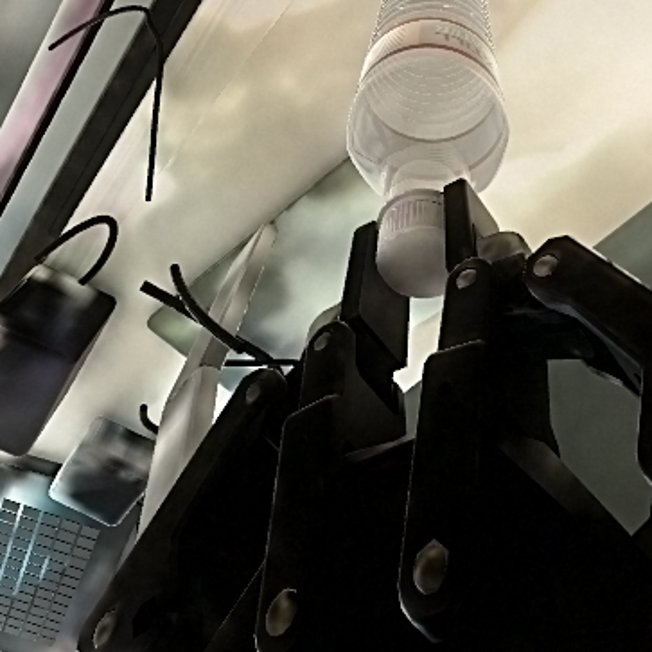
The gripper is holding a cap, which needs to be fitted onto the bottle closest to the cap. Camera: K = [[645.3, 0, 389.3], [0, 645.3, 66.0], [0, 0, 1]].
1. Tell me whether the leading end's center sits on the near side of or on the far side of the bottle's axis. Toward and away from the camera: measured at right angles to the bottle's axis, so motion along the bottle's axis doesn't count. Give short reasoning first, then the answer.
Leading end at (423, 225), bottle at (423, 213)
Gap along the axis ≈ 10.4 mm
Pushed straight on, it lands at (424, 203)
Its miss has a component of 9.9 px to the near side
Scale that way ≈ 2.64 px/mm
Offset = 9.9 / 2.64 = 3.8 mm
Answer: near side

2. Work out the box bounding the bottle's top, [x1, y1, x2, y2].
[387, 184, 458, 241]

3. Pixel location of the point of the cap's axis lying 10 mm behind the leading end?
(423, 249)

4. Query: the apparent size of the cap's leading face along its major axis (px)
94

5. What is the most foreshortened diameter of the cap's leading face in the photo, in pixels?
74

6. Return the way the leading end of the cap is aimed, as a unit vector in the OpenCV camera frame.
[0.05, -0.43, 0.90]
